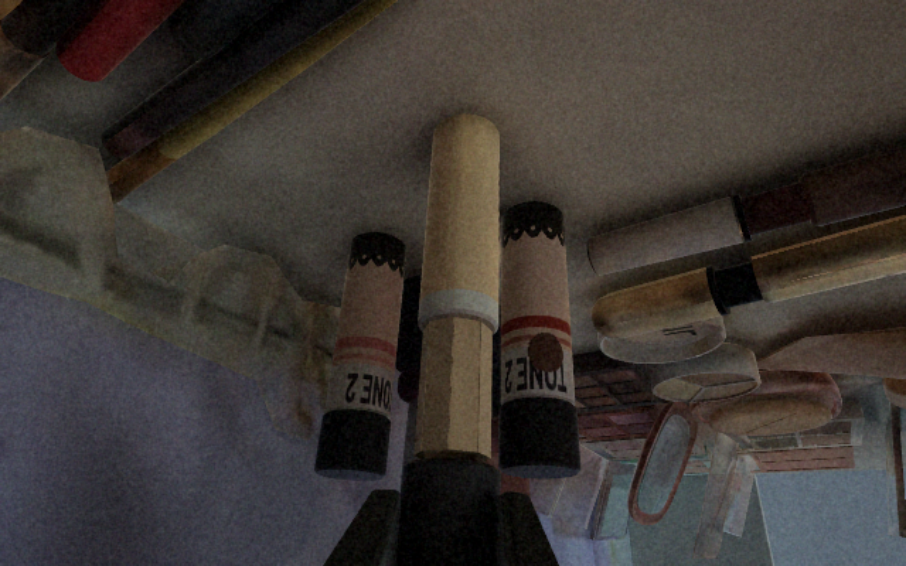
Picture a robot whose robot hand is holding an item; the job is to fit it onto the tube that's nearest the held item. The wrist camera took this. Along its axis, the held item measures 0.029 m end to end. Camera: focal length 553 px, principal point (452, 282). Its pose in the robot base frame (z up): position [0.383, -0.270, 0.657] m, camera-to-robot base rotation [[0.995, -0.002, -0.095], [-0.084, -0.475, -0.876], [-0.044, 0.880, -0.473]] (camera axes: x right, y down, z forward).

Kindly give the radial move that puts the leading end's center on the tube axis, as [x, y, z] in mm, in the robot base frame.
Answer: [0.4, 3.6, 0.0]

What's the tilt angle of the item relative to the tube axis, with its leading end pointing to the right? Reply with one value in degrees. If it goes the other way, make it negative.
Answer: 1

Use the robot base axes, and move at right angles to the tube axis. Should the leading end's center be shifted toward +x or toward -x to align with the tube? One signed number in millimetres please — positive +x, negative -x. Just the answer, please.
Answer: 0.4

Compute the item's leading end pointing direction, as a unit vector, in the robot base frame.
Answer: [0.01, -0.01, -1.00]

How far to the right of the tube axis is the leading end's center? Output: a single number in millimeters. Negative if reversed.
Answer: -0.1

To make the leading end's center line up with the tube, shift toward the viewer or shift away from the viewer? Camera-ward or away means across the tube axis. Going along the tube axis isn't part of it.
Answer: Toward

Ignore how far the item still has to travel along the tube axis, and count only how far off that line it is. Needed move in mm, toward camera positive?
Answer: 3.6 mm

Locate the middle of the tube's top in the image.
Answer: (452, 457)

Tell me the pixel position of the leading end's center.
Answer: (451, 467)

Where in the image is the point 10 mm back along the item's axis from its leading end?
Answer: (448, 524)

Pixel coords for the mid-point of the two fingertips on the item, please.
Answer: (448, 512)

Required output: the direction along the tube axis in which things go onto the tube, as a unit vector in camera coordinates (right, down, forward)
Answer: [0.04, -0.88, 0.47]

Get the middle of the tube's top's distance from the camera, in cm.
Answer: 10.7 cm

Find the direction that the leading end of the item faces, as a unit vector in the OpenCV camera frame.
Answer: [0.06, -0.87, 0.48]

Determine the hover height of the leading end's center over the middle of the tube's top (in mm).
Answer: 1.2 mm

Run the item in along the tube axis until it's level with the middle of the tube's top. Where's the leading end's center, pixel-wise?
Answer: (451, 461)

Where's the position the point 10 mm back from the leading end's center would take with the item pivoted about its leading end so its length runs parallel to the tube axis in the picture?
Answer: (449, 524)
